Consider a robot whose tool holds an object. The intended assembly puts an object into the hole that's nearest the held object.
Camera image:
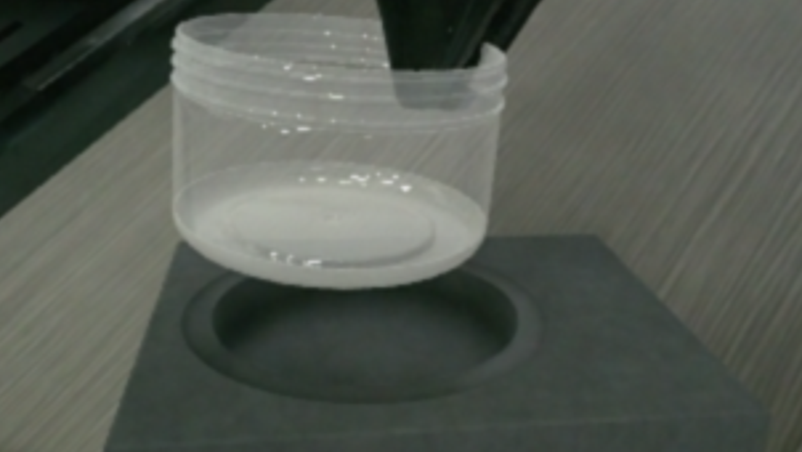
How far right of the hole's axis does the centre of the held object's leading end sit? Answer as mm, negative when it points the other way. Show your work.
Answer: Leading end at [332, 231], hole at [367, 309]
Gap along the axis ≈ 21.8 mm
Pushed straight in, it lands at [331, 306]
Its miss has a component of 36.2 px left
Scale that way ≈ 3.66 px/mm
Offset = 36.2 / 3.66 = 9.9 mm
So: -9.9
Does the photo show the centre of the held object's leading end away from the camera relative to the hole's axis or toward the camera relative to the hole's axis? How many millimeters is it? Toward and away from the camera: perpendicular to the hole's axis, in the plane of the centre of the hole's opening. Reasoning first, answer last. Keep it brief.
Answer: Leading end at [332, 231], hole at [367, 309]
Gap along the axis ≈ 21.8 mm
Pushed straight in, it lands at [331, 306]
Its miss has a component of 2.6 px away from the camera
Scale that way ≈ 1.54 px/mm
Offset = 2.6 / 1.54 = 1.7 mm
So: away, 1.7 mm
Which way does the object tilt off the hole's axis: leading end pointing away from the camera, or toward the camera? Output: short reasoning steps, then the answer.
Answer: If it were straight, the object would be seen about 70° from end-on
It's seen about 69° from end-on
Its rear end leans 70 - 69 = 1° toward the camera, so its leading end points away from the camera
So: away
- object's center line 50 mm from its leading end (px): [345, 46]
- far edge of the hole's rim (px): [366, 254]
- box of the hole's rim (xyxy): [211, 254, 518, 385]
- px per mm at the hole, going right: 3.7
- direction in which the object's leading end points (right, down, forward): [-0.10, 0.95, 0.29]
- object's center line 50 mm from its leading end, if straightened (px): [334, 45]
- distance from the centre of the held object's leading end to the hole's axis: 10.0 mm
